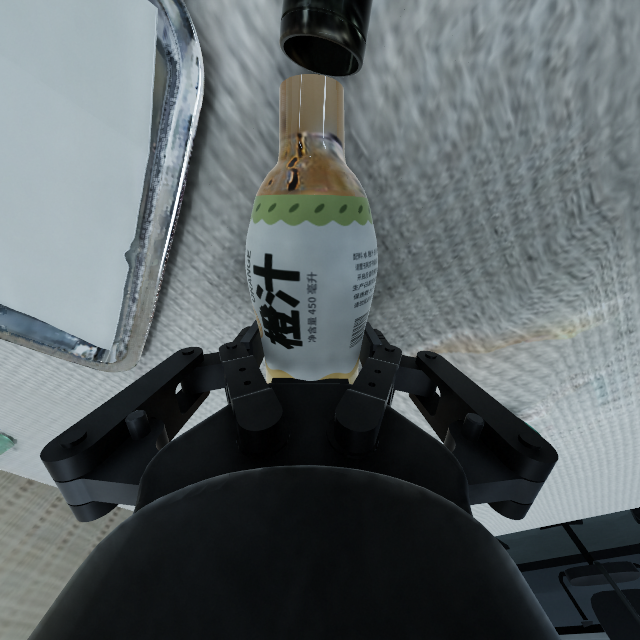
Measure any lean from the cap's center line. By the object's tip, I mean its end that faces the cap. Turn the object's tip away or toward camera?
toward
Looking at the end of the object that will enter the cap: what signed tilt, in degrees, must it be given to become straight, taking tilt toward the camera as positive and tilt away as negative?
6°
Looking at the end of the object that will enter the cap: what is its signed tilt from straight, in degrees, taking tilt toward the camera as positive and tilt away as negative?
-6°
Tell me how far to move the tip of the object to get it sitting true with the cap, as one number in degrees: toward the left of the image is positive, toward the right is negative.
-9°
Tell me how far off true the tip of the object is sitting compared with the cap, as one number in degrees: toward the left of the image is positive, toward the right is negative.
9°
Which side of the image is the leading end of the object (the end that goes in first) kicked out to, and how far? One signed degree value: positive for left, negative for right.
9°
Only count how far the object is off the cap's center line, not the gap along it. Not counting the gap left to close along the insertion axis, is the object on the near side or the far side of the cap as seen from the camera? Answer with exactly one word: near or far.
far
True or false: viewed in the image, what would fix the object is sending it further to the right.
True
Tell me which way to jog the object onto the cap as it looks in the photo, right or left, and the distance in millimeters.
Right, 2.3 millimeters
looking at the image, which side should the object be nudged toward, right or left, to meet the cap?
right
